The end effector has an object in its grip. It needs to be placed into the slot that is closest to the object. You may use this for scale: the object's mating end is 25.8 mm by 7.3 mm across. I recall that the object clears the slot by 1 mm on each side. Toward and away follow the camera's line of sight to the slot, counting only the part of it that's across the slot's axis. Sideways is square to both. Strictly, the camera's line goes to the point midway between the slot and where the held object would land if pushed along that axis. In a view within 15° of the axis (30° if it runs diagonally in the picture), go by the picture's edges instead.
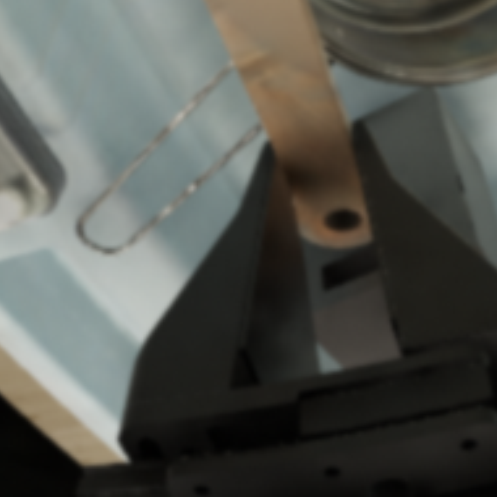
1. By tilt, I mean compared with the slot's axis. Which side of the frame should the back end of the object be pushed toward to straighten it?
Left
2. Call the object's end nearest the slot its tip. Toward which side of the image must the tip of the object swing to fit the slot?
Right
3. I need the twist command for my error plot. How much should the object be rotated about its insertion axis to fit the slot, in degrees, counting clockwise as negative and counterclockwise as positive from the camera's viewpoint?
4°
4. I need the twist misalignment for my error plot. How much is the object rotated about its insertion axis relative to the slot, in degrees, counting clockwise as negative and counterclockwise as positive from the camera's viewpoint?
-4°
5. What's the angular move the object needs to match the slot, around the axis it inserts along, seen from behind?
4 degrees counterclockwise
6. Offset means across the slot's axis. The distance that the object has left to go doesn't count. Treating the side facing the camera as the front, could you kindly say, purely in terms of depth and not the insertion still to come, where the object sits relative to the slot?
Behind it
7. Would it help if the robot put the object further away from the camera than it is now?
No
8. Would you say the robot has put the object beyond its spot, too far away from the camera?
Yes
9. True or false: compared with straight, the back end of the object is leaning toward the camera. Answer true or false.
true
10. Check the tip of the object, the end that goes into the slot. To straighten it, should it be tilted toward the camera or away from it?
Toward the camera
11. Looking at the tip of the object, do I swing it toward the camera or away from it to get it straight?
Toward
